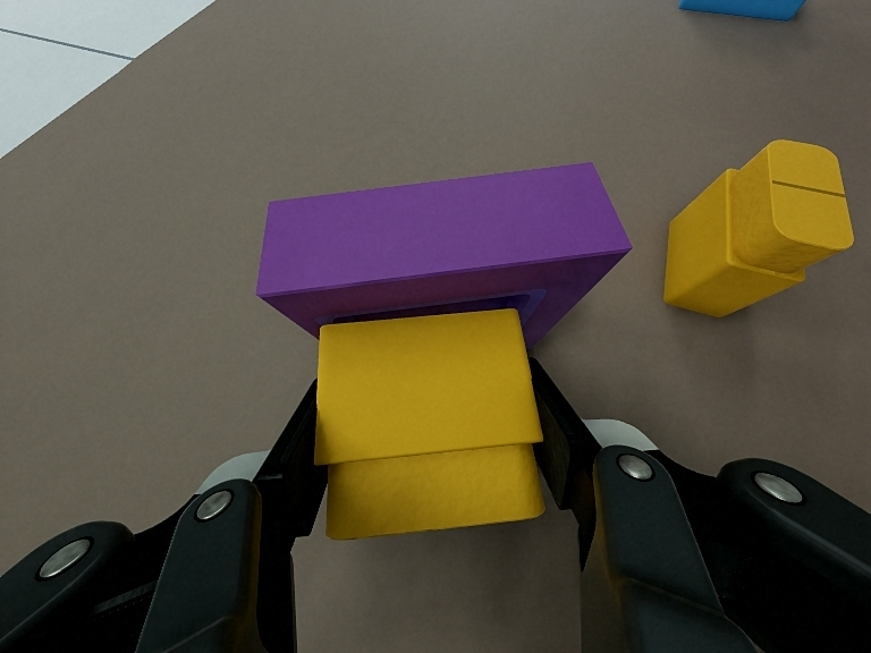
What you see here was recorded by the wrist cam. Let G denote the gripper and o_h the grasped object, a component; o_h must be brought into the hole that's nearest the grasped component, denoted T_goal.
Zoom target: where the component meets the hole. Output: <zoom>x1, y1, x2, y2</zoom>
<zoom>270, 170, 690, 590</zoom>
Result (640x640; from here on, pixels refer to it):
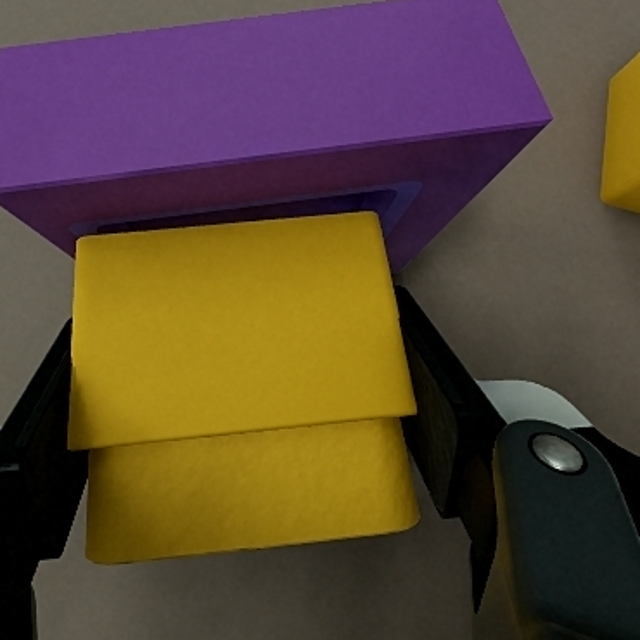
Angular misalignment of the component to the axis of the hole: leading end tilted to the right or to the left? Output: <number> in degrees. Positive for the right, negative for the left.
+1
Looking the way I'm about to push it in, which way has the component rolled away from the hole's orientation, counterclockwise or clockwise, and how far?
Clockwise, 2°.
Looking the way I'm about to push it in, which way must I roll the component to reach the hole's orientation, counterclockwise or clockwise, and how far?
Counterclockwise, 2°.
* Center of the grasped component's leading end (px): (232, 248)
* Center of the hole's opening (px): (250, 236)
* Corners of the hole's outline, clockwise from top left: (91, 226), (401, 187), (367, 243), (137, 271)
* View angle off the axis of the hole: 68°
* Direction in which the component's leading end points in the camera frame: [-0.10, -0.93, 0.36]
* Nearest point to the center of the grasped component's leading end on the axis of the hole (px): (251, 246)
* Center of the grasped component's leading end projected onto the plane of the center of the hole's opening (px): (230, 238)
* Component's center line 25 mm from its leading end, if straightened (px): (243, 358)
